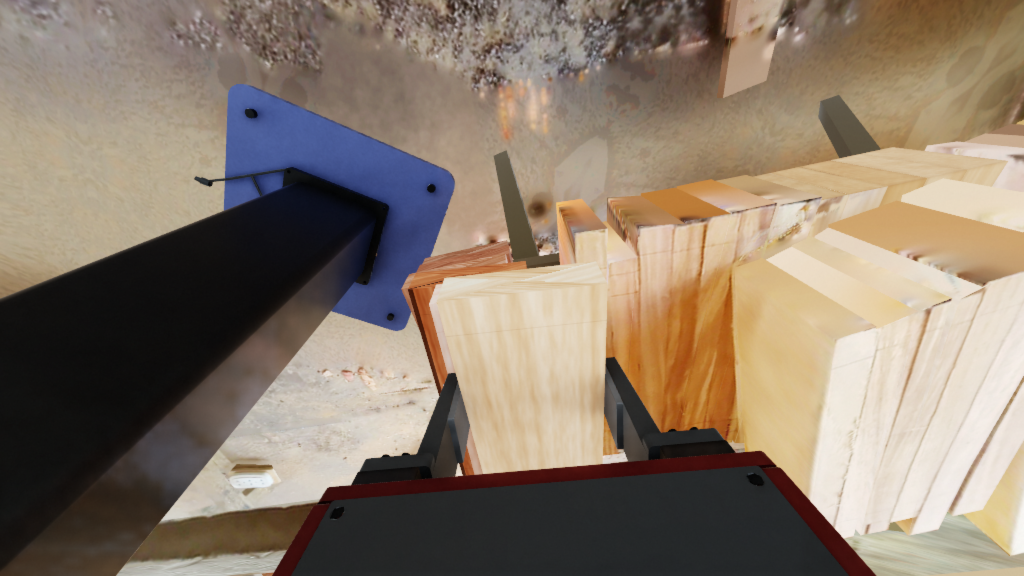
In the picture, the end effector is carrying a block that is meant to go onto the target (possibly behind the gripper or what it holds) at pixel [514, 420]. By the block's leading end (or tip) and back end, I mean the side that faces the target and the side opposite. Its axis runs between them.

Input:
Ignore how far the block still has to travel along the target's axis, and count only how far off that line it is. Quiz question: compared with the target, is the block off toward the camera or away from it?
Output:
Toward it

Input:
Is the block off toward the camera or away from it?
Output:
toward

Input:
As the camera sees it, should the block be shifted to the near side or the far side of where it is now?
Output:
the far side

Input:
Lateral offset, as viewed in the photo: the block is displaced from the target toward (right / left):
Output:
Right

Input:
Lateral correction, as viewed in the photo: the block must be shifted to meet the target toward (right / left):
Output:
Left
